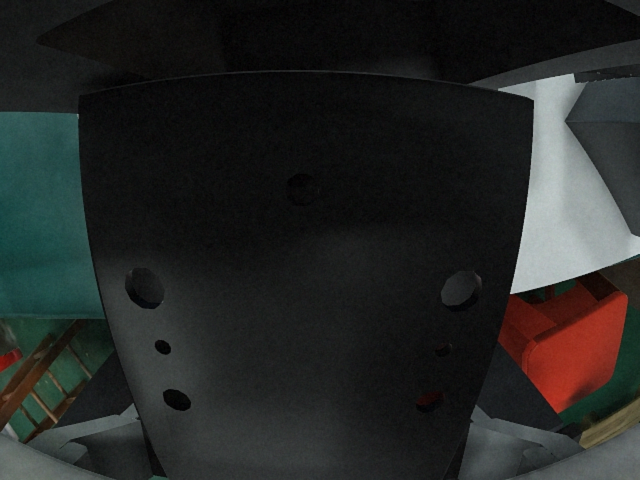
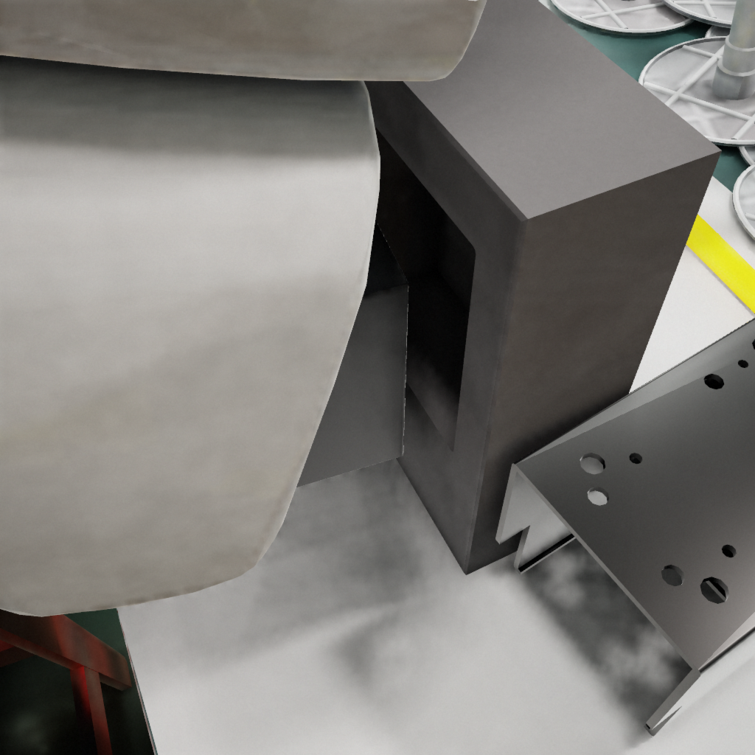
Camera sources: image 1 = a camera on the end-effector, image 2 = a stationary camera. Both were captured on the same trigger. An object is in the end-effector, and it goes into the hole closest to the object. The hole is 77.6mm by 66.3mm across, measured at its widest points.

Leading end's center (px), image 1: [306, 105]
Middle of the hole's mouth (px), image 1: [357, 65]
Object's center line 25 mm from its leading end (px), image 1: [305, 214]
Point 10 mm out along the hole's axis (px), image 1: [363, 117]
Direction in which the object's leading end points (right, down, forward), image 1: [0.02, -0.96, -0.28]
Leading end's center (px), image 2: [369, 300]
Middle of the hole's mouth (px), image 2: [401, 280]
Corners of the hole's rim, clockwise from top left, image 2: [343, 87], [476, 250], [453, 453], [353, 300]
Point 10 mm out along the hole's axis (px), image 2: [367, 292]
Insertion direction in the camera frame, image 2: [0.90, -0.35, 0.26]
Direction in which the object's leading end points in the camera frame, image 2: [0.94, -0.26, 0.20]
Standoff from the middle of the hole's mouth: 5.1 mm
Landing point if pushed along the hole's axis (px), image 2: [384, 294]
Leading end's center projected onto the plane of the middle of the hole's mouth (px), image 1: [304, 83]
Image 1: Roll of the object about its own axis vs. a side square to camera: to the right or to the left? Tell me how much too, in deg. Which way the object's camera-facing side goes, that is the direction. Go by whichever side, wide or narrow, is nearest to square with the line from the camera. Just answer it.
Left, 1°
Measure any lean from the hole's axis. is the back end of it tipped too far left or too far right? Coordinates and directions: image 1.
left
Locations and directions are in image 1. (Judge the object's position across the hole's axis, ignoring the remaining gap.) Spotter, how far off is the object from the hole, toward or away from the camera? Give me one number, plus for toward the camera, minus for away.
-13.8 mm
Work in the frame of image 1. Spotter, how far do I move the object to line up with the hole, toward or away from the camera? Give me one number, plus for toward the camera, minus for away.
+13.8 mm
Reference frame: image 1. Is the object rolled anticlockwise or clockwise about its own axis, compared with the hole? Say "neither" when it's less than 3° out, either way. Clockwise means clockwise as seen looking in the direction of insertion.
neither
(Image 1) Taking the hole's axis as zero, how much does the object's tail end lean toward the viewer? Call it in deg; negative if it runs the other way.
1
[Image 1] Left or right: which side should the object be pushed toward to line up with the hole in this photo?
right
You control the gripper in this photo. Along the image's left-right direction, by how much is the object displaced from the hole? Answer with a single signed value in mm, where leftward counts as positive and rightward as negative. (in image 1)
+11.0 mm
